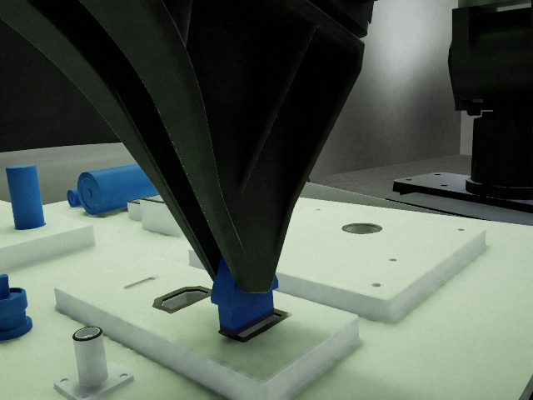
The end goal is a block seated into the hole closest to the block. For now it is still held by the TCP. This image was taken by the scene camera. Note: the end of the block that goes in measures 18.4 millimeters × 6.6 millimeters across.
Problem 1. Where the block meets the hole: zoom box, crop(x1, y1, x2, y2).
crop(160, 240, 280, 360)
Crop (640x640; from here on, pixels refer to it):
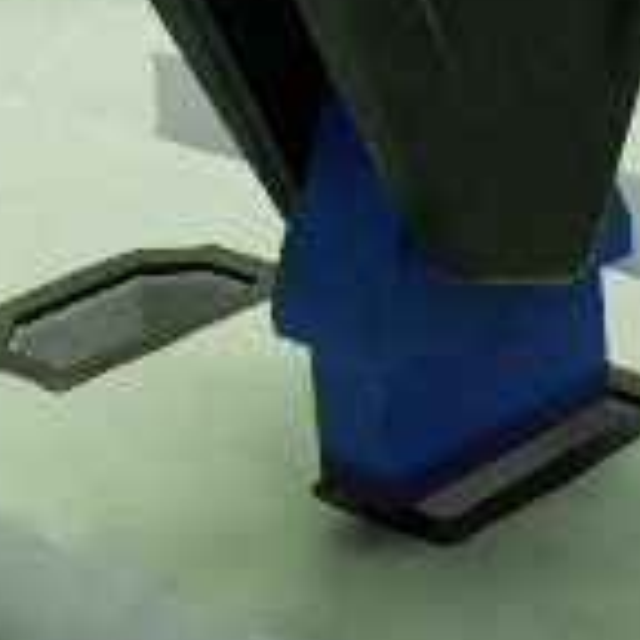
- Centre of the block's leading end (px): (470,438)
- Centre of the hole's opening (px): (511,442)
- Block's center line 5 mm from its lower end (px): (464,362)
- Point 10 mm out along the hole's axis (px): (502,292)
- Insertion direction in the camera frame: [0.05, 0.98, 0.21]
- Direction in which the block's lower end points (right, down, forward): [0.07, 0.98, 0.21]
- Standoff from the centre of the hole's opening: 2.1 mm
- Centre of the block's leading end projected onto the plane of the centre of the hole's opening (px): (472,470)

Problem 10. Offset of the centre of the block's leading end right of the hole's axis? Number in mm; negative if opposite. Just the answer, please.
-2.5

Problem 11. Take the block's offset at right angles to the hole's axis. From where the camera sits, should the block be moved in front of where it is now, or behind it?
behind
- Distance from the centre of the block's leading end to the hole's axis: 4.2 mm
